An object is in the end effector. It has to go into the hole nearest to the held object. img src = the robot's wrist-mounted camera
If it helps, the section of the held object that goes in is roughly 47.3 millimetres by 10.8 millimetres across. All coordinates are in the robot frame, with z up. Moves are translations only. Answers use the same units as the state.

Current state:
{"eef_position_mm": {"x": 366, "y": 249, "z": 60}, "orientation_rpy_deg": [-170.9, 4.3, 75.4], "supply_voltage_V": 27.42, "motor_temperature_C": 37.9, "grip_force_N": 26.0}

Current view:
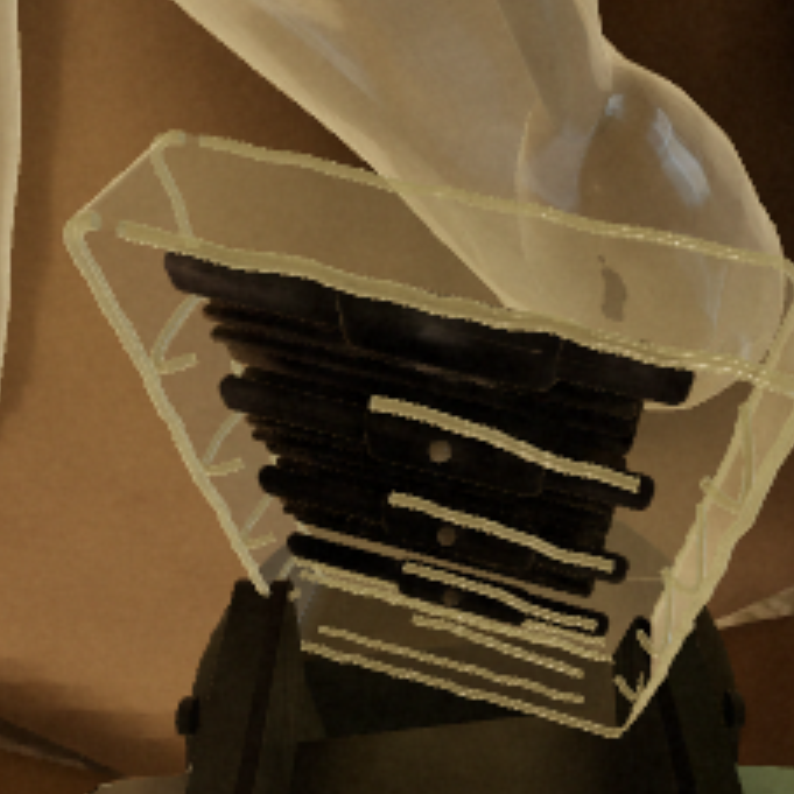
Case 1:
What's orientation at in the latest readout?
[-170.9, 4.3, 75.4]
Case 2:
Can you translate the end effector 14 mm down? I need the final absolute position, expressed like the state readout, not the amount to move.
{"x": 366, "y": 249, "z": 46}
